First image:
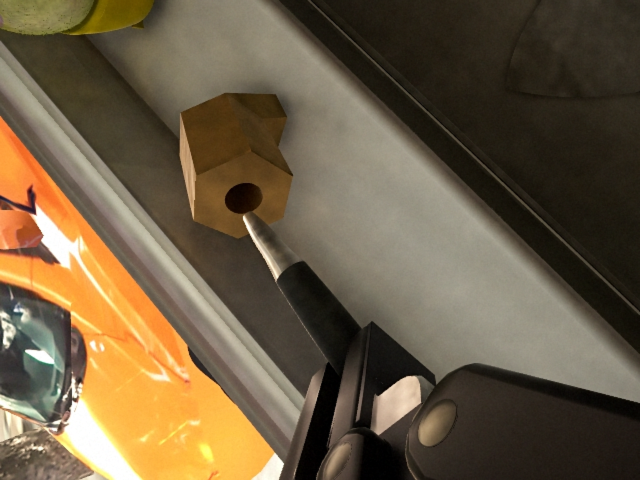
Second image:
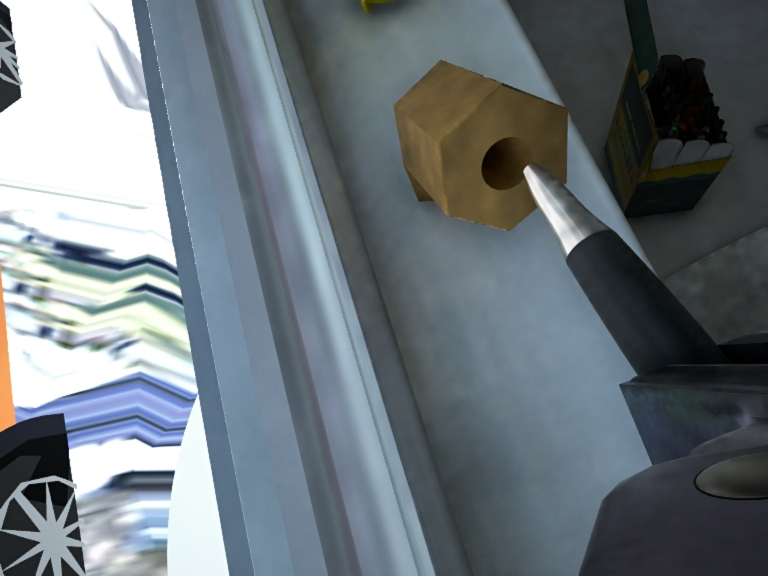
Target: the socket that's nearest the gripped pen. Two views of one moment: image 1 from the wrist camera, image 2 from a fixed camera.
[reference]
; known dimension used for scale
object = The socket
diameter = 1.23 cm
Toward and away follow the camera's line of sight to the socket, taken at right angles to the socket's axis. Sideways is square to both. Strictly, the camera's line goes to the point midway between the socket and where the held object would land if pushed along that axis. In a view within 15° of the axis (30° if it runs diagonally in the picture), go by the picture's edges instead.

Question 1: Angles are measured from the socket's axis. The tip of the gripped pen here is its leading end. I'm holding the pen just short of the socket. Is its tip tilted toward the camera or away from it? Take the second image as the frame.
Toward the camera.
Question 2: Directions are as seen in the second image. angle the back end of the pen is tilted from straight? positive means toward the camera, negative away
-16.6°
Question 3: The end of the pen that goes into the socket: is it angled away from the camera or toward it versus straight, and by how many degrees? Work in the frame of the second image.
Toward the camera, 16.6°
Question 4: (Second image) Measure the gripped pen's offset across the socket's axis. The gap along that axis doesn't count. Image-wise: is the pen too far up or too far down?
Too far up
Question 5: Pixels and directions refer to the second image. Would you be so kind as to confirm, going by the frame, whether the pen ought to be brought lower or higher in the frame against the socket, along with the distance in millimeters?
Lower, 1.9 mm
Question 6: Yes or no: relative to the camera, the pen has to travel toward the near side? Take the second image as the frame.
No
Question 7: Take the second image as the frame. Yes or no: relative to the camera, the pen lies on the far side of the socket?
No
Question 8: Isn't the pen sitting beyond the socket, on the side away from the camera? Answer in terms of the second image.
No
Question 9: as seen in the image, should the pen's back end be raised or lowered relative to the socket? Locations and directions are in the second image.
it should be raised.
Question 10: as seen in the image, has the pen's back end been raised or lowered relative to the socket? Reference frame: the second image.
it's been lowered.
